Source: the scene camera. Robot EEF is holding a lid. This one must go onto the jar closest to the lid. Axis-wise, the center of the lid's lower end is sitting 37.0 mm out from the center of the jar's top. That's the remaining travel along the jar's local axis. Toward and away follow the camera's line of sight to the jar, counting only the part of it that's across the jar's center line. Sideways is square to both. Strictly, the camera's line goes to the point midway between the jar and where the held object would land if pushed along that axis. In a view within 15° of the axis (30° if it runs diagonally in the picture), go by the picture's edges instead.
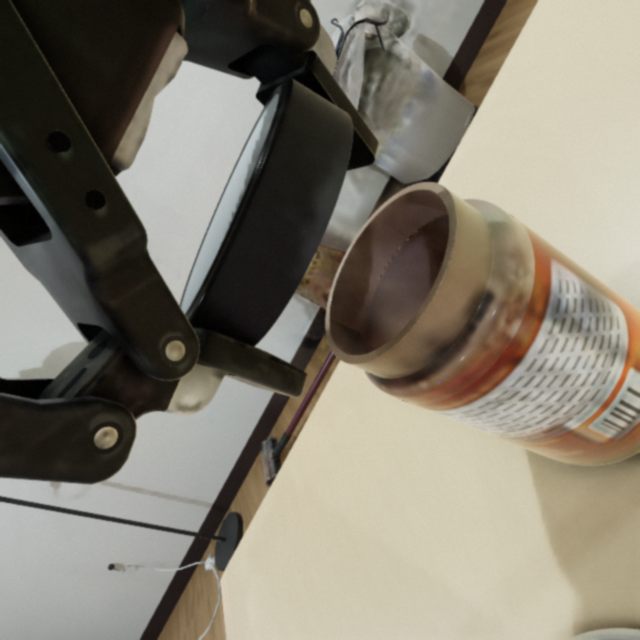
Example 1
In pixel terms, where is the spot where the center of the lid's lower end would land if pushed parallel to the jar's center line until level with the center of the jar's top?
[379, 287]
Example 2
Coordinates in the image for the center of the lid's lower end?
[282, 235]
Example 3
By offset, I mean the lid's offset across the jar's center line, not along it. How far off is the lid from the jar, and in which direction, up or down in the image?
5 mm down
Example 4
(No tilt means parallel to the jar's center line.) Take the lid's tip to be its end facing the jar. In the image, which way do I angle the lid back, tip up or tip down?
Tip down
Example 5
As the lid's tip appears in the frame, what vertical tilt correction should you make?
Tip tilted down
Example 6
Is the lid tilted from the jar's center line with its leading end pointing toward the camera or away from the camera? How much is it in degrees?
Toward, 3°
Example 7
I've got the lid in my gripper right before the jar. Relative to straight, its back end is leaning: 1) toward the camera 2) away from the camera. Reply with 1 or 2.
2
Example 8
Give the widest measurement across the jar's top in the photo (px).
203 px
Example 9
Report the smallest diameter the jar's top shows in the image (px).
99 px
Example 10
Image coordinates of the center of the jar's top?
[379, 271]
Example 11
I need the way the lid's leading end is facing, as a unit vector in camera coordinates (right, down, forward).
[0.86, 0.36, 0.37]
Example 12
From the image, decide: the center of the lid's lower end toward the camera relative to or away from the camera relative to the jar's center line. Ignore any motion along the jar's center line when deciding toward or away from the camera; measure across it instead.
Toward
